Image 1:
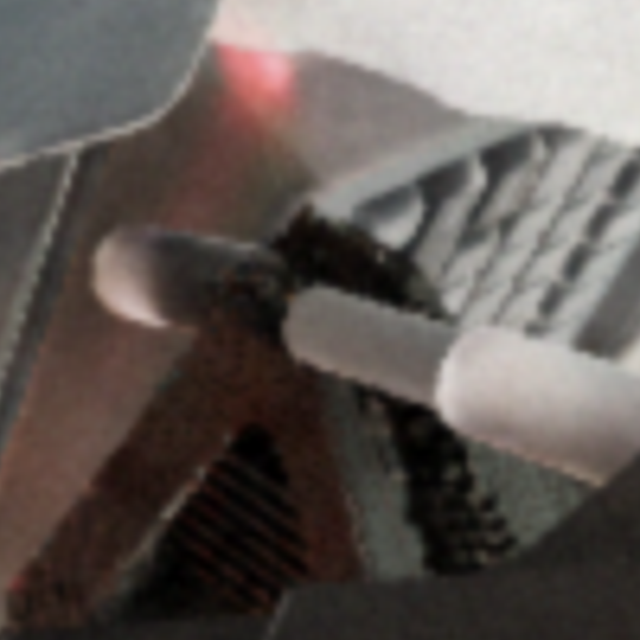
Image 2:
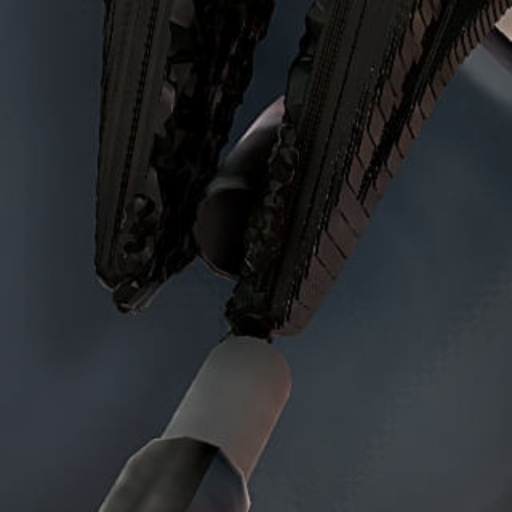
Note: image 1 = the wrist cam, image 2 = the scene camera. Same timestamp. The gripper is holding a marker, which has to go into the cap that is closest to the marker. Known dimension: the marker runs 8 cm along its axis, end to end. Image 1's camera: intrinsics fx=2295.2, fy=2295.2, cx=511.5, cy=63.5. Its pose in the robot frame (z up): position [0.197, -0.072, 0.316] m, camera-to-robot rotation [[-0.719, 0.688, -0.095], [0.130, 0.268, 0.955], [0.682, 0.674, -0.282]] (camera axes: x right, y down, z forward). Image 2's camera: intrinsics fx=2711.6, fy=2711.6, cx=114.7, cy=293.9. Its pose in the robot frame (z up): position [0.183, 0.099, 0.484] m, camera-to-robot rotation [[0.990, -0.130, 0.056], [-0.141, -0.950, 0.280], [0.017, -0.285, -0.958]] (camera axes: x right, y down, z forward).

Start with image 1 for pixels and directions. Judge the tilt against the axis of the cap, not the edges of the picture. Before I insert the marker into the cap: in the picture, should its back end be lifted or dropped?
Lifted
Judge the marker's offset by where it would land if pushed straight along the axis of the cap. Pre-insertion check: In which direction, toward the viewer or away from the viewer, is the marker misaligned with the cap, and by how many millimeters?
Toward the viewer, 8.2 mm
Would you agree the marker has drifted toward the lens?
Yes
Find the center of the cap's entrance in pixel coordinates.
(266,299)
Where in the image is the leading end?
(313,323)
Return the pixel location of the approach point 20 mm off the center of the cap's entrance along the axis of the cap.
(388,325)
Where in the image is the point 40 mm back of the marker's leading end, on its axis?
(593,419)
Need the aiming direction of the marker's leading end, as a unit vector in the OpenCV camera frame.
[-0.69, -0.14, 0.71]
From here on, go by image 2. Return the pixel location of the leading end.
(247,378)
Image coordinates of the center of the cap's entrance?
(241,232)
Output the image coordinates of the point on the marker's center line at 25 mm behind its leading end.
(184,496)
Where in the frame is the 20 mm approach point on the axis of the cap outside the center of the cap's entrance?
(181,315)
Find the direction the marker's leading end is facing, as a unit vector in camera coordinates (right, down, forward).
[0.24, -0.35, 0.91]
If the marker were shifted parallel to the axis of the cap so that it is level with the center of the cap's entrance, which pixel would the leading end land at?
(296,301)
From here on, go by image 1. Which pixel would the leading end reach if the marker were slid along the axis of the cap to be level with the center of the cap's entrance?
(207,299)
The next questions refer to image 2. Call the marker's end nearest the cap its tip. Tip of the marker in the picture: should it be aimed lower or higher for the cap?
higher
